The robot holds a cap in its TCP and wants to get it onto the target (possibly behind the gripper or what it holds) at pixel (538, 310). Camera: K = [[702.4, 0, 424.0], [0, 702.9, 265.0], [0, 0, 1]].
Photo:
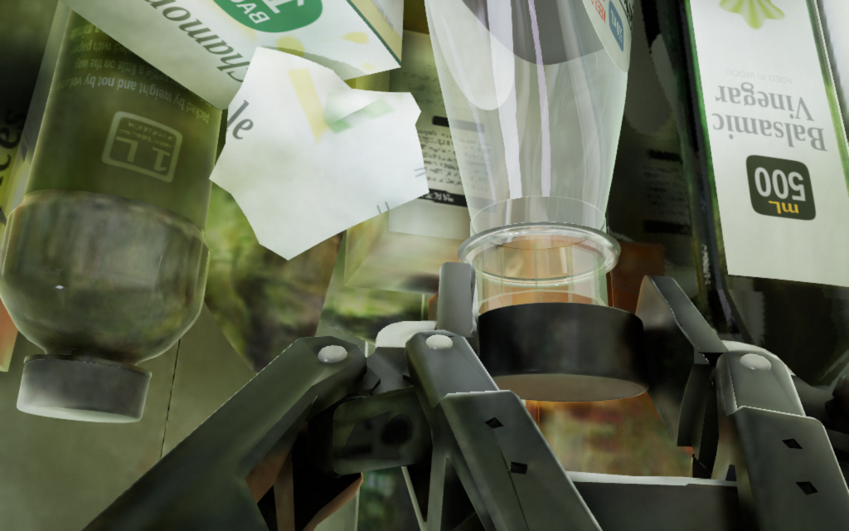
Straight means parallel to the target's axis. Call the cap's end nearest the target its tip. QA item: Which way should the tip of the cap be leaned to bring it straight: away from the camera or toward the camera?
The tip should be leaned 2° away from the camera.

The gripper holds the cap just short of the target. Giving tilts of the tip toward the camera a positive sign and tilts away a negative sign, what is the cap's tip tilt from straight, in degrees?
+2°

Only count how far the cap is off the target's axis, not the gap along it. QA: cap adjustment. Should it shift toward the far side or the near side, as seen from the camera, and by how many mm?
Far side, 10.7 mm

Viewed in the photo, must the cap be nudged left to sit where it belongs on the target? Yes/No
Yes

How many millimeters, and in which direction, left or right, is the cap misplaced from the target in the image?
4.1 mm, right
